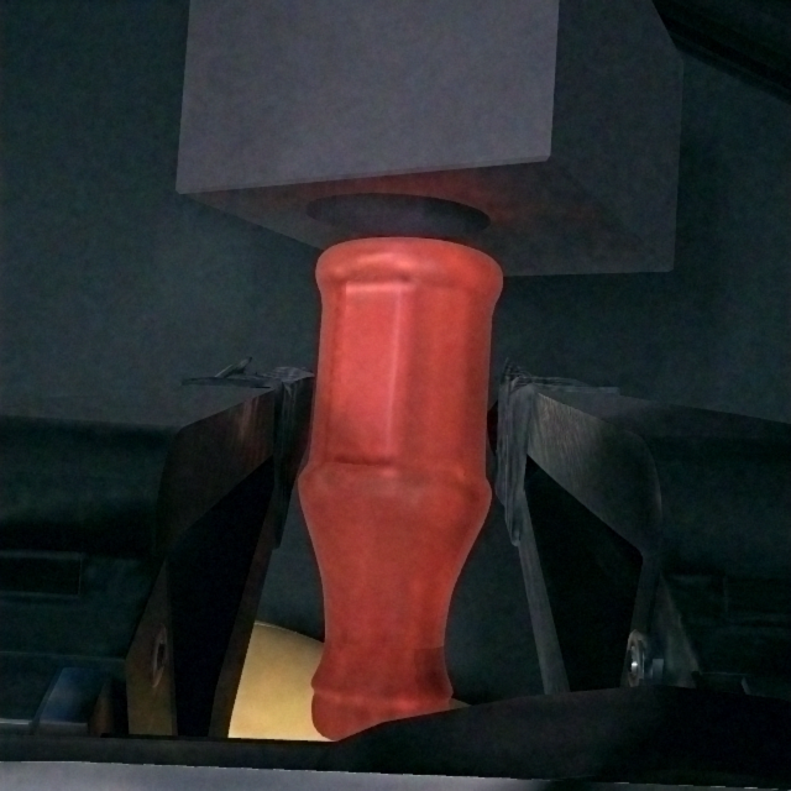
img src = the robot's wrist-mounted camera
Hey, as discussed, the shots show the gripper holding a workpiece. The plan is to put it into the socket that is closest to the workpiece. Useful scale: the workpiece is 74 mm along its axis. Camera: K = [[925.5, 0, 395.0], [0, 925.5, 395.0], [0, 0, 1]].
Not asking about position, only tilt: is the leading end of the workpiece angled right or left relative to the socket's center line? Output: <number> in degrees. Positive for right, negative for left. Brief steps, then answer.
Leading end at [410, 261]
50 mm back along its center line: [390, 573]
If it were straight, that would be at [390, 570]
The difference has a component of 0.0 px right
At about 6.34 px/mm, that's 0.0 / 6.34 = 0.0 mm
Its back end leans asin(0.0 / 50) = 0° that way
So: 0
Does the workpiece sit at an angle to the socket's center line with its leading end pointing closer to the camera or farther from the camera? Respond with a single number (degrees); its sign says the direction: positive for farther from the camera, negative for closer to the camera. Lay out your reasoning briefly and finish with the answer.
If it were straight, the workpiece would be seen about 79° from end-on
It's seen about 73° from end-on
Its back end leans 79 - 73 = 6° closer to the camera, so its leading end points farther from the camera
So: +6
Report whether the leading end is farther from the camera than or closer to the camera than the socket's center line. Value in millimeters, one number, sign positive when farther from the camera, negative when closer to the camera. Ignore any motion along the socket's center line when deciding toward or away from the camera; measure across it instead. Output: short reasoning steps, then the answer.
Leading end at [410, 261], socket at [397, 217]
Gap along the axis ≈ 8.8 mm
Pushed straight in, it lands at [413, 208]
Its miss has a component of 10.0 px closer to the camera
Scale that way ≈ 1.47 px/mm
Offset = 10.0 / 1.47 = 6.8 mm
So: -6.8
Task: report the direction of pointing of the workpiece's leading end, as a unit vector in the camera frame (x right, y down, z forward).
[0.06, -0.99, 0.15]
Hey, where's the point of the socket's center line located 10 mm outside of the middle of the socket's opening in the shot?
[393, 275]
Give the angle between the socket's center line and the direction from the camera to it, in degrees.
76
